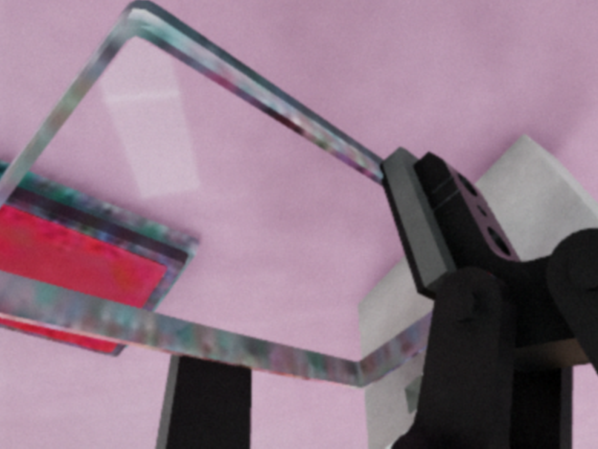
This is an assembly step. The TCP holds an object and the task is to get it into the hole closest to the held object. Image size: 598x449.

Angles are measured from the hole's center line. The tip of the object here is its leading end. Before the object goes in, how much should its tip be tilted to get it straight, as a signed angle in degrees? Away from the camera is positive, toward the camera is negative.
-15°
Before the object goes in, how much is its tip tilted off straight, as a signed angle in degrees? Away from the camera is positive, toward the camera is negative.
+15°
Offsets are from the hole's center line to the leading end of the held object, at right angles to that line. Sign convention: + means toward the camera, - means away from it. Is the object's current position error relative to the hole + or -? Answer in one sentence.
The error is -.
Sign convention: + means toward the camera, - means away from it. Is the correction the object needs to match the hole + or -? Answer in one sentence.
The correction is +.
